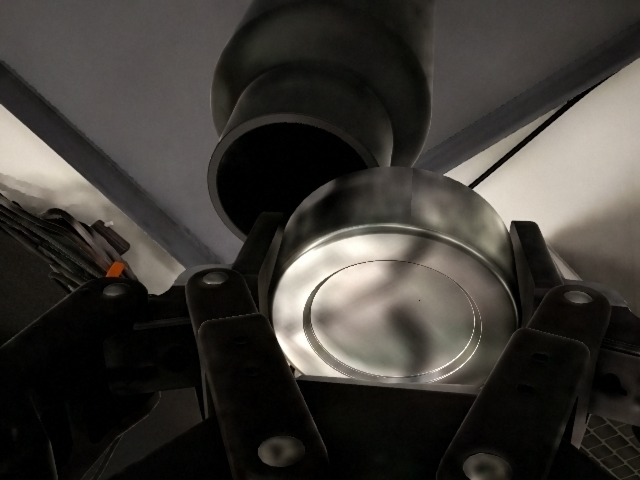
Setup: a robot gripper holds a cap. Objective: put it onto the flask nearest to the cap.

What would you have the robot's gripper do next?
Shift the cap 28.6 mm left. Then slide it straight on.
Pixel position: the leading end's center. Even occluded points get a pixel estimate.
(394, 262)
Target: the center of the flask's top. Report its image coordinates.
(295, 193)
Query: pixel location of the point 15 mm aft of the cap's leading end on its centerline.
(392, 304)
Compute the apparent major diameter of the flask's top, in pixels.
181
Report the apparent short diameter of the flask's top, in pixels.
146
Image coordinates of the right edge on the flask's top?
(385, 210)
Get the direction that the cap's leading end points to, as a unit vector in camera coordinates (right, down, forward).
[0.12, -0.62, 0.78]
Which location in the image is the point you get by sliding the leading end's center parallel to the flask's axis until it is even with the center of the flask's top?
(399, 213)
